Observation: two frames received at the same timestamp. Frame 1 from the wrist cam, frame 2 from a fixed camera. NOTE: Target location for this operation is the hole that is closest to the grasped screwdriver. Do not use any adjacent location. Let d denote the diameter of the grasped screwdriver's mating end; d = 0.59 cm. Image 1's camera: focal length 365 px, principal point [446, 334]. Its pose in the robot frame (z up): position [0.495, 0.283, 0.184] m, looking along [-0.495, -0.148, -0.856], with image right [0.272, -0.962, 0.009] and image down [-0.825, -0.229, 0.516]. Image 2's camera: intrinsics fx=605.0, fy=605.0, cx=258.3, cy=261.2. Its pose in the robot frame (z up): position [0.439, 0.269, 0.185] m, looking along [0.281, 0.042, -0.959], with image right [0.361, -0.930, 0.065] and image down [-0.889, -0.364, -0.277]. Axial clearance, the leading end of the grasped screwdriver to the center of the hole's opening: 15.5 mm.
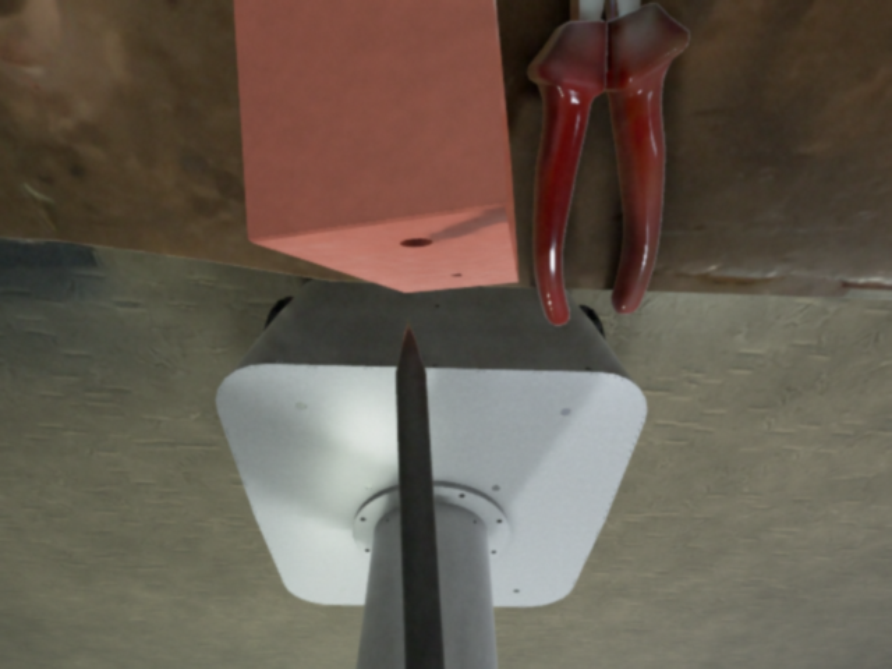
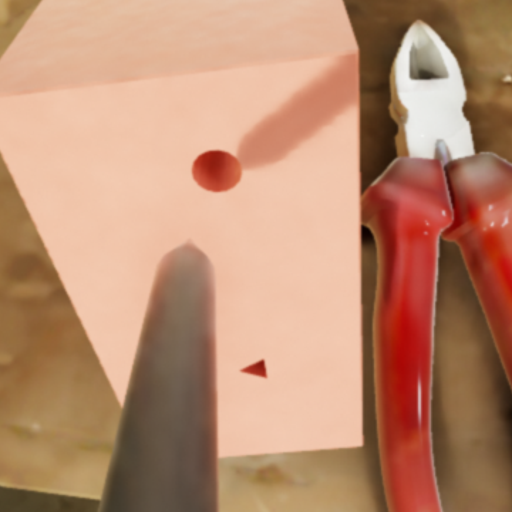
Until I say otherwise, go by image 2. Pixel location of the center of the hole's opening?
[216, 171]
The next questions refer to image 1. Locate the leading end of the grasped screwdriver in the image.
[408, 317]
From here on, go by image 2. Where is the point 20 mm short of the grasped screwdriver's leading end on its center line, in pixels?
[182, 311]
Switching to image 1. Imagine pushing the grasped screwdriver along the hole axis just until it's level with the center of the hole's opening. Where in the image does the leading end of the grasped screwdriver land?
[403, 242]
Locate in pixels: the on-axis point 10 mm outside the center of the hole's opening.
[419, 290]
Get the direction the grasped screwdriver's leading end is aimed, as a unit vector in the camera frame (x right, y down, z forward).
[-0.09, -0.92, 0.38]
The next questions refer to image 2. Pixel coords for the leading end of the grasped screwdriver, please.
[189, 237]
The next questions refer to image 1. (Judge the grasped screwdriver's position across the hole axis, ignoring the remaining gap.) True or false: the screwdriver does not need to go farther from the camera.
False
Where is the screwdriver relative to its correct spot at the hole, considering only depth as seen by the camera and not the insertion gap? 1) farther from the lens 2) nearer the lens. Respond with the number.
2
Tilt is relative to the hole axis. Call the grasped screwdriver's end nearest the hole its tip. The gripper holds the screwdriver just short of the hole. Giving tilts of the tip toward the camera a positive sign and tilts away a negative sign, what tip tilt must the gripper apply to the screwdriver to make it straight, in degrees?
+22°
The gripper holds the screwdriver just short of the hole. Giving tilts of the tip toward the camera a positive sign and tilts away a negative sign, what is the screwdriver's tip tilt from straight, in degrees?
-22°
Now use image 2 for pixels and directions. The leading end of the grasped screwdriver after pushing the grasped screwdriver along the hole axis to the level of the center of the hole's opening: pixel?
[197, 164]
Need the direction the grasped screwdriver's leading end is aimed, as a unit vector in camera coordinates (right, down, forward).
[-0.08, -0.35, 0.93]
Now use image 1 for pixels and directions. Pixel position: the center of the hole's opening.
[416, 243]
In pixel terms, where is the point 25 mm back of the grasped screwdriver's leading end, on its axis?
[414, 442]
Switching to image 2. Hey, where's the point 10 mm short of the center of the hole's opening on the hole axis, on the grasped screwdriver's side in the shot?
[214, 216]
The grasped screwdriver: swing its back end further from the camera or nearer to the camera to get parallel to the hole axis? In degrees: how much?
22 degrees further
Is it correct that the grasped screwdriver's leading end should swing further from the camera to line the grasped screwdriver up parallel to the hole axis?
no
